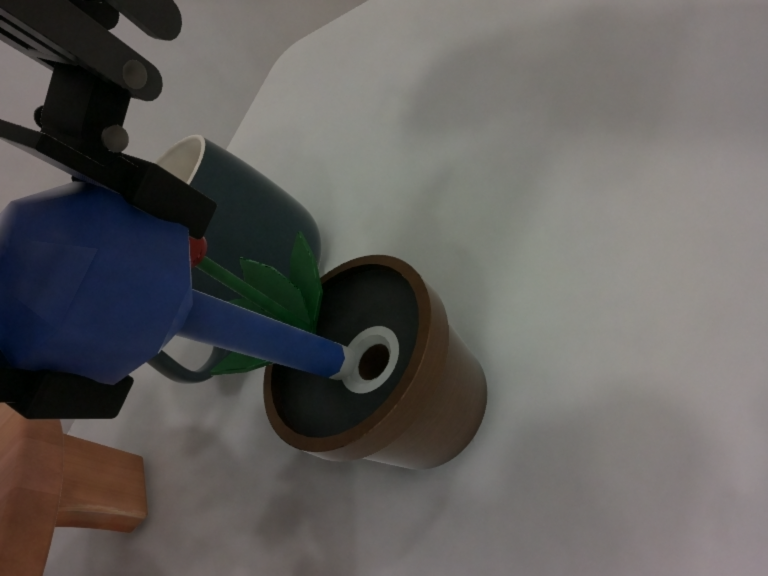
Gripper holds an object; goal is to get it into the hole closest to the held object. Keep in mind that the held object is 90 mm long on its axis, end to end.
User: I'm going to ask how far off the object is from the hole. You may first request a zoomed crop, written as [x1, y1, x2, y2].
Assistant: [240, 280, 430, 470]
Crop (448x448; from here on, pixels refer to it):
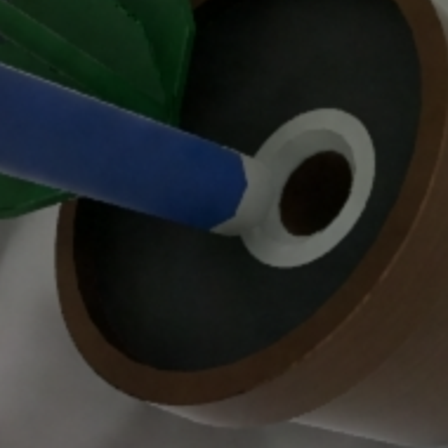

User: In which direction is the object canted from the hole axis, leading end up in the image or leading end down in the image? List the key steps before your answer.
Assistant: Leading end at [248, 198]
30 mm back along its center line: [76, 142]
If it were straight, that would be at [80, 94]
The difference has a component of 41.7 px down in the image
At about 9.3 px/mm, that's 41.7 / 9.3 = 4.5 mm
Its back end leans asin(4.5 / 30) = 9° that way, so its leading end points up in the image
=> Up

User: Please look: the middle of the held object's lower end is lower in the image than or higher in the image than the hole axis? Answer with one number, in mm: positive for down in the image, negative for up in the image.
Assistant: 5.2

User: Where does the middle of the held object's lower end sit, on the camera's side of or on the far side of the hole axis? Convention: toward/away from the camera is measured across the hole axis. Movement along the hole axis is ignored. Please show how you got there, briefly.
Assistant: Leading end at [248, 198], hole at [303, 185]
Gap along the axis ≈ 3.7 mm
Pushed straight in, it lands at [266, 209]
Its miss has a component of 18.8 px away from the camera
Scale that way ≈ 5.38 px/mm
Offset = 18.8 / 5.38 = 3.5 mm
=> Far side

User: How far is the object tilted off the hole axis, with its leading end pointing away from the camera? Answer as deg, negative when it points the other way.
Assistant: 7

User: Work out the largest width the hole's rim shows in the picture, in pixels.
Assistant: 117

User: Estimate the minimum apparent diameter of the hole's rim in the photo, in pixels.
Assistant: 82

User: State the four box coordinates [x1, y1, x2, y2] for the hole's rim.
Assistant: [257, 132, 352, 240]

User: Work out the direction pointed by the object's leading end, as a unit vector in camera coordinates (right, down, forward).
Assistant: [0.56, 0.33, 0.76]

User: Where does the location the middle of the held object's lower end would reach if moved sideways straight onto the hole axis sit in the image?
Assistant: [286, 173]
